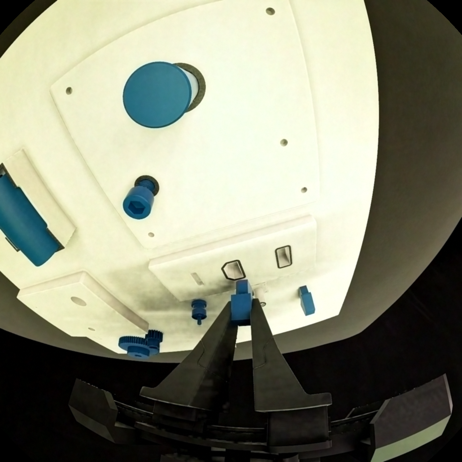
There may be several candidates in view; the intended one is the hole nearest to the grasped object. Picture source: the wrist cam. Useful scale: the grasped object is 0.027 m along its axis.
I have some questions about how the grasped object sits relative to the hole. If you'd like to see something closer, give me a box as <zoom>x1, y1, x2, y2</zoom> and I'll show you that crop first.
<zoom>200, 240, 310, 350</zoom>
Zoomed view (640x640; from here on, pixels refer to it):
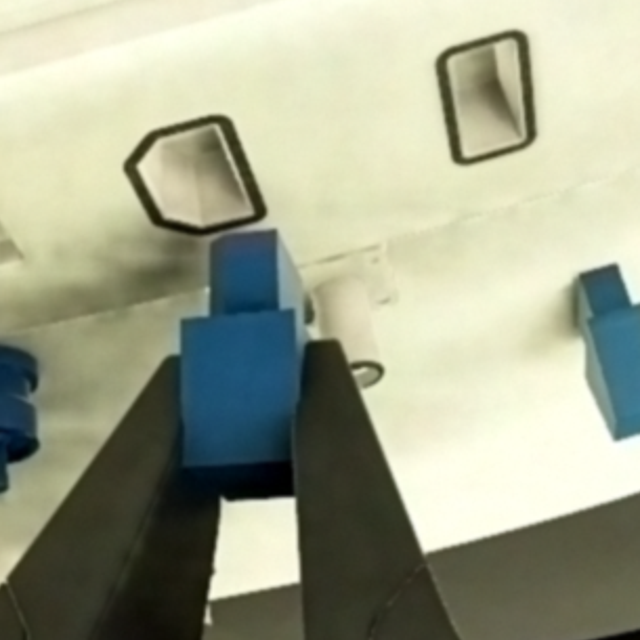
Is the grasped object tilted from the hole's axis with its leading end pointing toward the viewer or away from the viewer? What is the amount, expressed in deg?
12 deg toward
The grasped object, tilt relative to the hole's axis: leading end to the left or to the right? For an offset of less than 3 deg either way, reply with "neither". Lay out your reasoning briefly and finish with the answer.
Leading end at (256, 258)
20 mm back along its center line: (260, 425)
If it were straight, that would be at (282, 410)
The difference has a component of 24.3 px to the left
At about 9.31 px/mm, that's 24.3 / 9.31 = 2.6 mm
Its back end leans asin(2.6 / 20) = 7° that way, so its leading end points to the right
Final answer: right
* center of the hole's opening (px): (194, 182)
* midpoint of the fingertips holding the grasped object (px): (269, 360)
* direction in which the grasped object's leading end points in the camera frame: [0.00, -0.80, 0.60]
